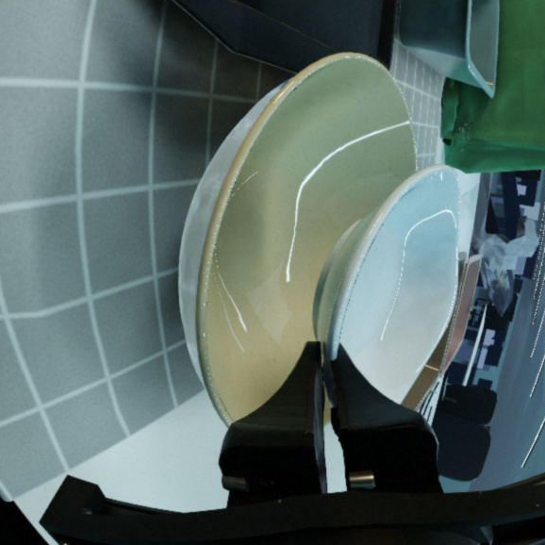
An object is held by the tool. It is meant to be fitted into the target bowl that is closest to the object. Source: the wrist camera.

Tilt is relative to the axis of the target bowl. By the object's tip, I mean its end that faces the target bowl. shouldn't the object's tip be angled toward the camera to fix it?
yes
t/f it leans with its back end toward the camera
true
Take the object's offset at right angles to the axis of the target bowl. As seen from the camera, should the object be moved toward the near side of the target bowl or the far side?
far
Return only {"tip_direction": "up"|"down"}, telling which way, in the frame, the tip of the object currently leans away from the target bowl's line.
{"tip_direction": "up"}
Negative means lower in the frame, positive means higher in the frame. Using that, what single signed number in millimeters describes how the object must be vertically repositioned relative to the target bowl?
+12.8 mm
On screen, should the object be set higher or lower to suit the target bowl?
higher
